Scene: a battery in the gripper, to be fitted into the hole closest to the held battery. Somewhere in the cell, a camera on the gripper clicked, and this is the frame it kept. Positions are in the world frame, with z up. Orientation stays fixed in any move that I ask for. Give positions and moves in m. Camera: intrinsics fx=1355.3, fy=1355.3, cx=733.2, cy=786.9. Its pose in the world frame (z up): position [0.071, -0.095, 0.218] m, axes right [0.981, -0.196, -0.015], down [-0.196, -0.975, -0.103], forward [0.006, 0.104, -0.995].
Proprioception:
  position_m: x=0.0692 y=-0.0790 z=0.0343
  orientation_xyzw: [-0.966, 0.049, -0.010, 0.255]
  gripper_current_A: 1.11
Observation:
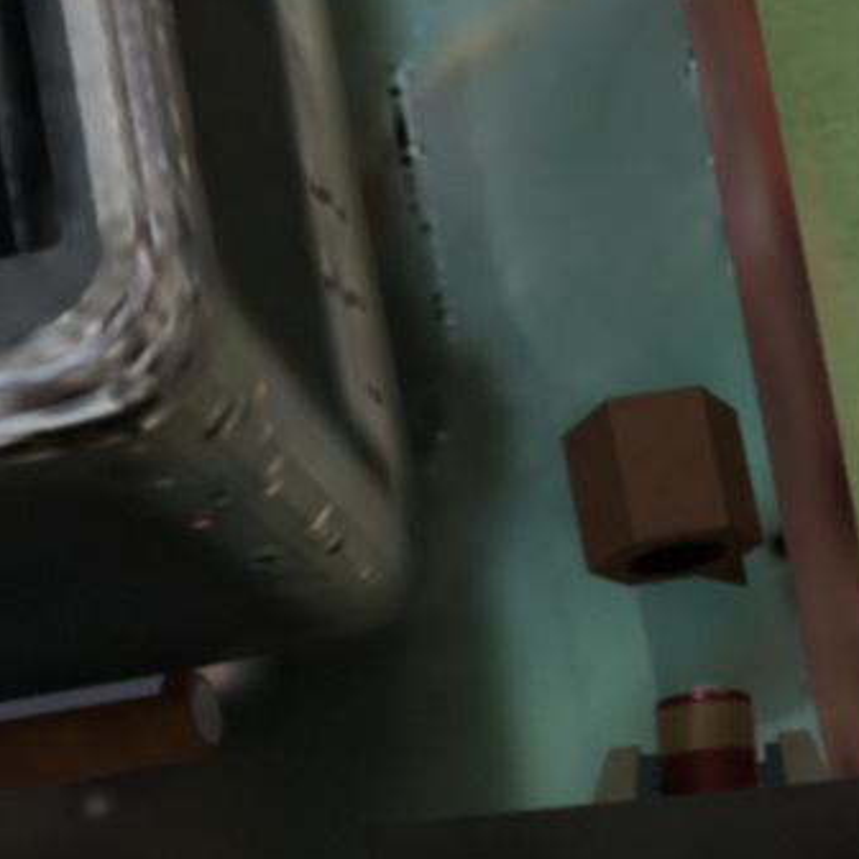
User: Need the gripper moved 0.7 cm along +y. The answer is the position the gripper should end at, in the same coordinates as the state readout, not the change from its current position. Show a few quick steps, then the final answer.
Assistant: Now at x=0.0692 y=-0.0790 z=0.0343
Move by x=0.0000 y=0.0070 z=0.0000
x: 0.0692 + 0.0000 = 0.0692
y: -0.0790 + 0.0070 = -0.0720
z: 0.0343 + 0.0000 = 0.0343
Answer: x=0.0692 y=-0.0720 z=0.0343
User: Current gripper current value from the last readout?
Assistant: 1.11 A
